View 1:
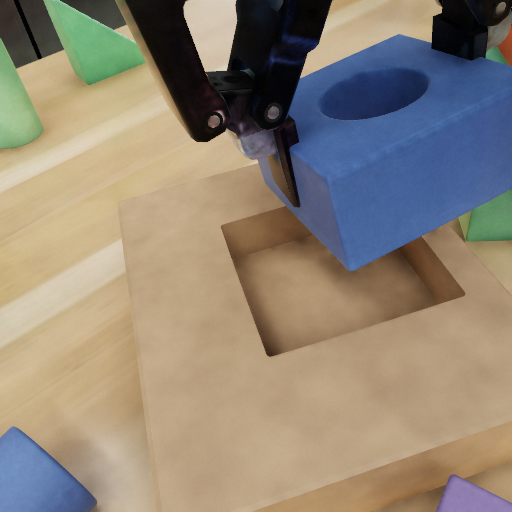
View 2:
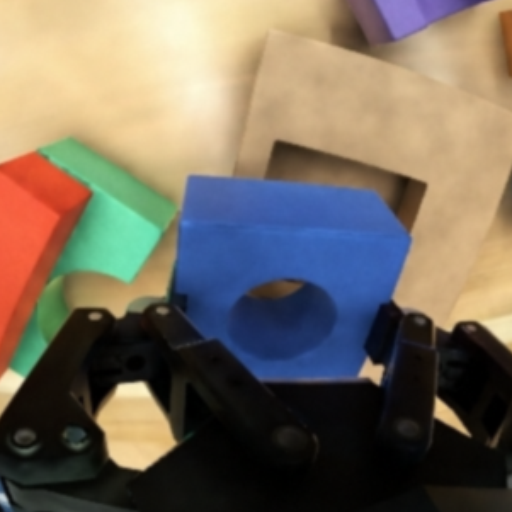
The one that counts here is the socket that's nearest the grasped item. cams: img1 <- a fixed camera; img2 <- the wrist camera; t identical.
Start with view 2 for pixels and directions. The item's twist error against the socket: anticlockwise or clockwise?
The twist error is anticlockwise.

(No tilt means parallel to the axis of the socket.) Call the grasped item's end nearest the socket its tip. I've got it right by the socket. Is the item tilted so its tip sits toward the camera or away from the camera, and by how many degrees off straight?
Tip toward the camera, 10°

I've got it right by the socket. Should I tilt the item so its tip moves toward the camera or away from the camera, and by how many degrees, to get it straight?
Tip away from the camera, 10°

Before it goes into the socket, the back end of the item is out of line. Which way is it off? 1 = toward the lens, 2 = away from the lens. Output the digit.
2

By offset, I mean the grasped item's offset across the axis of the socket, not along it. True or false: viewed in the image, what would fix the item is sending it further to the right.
True

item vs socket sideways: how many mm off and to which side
28.4 mm, left

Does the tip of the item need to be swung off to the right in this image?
Yes.

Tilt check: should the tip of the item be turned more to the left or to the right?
right

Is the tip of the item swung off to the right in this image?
No.
